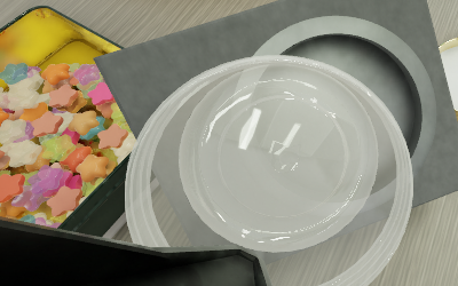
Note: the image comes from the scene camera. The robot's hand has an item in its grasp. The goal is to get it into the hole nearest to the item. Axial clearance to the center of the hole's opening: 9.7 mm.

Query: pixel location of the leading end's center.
[285, 157]

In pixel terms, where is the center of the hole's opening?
[339, 122]

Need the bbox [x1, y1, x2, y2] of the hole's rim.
[249, 33, 422, 202]

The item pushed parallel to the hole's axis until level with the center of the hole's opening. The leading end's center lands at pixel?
[286, 150]

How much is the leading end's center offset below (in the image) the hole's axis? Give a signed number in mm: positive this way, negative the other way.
13

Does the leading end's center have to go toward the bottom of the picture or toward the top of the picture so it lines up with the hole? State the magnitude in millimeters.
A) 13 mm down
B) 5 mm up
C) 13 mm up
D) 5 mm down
C

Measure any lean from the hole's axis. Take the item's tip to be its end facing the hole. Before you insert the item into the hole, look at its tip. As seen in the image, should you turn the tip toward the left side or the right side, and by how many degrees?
The right side, 3 degrees

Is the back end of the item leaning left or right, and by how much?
Right, 3°

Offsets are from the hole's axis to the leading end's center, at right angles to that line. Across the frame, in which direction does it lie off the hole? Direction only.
left

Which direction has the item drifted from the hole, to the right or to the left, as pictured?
It has drifted to the left.

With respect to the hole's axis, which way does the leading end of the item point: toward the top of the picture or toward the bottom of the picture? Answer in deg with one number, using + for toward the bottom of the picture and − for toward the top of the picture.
4
